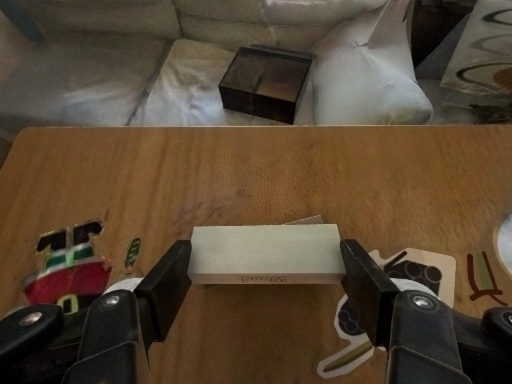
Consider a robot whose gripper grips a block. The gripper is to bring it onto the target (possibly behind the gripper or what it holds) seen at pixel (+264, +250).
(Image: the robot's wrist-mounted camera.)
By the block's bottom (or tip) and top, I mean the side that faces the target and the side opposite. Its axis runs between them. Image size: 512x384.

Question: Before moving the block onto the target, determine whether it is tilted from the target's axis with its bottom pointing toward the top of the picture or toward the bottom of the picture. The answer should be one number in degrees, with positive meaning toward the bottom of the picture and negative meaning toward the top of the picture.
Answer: 20
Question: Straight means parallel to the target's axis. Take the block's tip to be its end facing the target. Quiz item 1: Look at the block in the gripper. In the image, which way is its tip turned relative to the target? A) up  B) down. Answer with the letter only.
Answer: B
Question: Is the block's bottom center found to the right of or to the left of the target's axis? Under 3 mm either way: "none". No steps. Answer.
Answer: none
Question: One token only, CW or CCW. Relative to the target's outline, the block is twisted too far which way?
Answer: CW
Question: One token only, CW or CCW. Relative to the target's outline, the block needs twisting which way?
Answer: CCW
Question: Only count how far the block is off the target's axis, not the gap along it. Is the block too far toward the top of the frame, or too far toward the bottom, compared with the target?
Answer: Too far toward the bottom
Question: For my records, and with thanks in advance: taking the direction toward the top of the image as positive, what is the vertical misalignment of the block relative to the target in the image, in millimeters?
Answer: -5.3 mm
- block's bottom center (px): [264, 259]
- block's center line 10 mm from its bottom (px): [264, 251]
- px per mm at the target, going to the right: 1.8
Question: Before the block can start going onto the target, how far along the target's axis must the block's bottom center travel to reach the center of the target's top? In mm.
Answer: Can't tell exactly when looking along the axis: probably 3 to 17 mm. A look from the side would settle it.
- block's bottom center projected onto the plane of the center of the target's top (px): [265, 260]
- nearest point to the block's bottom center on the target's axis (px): [264, 249]
